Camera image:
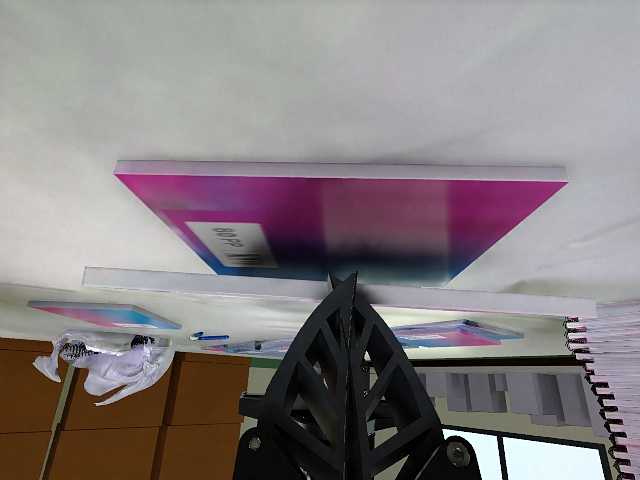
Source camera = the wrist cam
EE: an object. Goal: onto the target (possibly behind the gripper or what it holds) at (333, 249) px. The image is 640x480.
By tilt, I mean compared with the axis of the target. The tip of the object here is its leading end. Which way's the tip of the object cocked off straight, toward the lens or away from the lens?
Toward
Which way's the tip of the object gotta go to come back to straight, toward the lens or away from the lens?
Away
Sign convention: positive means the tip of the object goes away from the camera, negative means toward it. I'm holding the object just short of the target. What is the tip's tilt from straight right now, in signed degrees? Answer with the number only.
-11.4
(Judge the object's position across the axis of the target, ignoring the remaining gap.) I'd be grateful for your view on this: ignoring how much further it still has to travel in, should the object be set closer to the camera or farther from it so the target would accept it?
farther
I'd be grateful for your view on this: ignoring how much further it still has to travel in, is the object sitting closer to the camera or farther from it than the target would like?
closer
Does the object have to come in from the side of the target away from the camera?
No
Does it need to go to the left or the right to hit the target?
right
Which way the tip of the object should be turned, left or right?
It should be turned to the left.
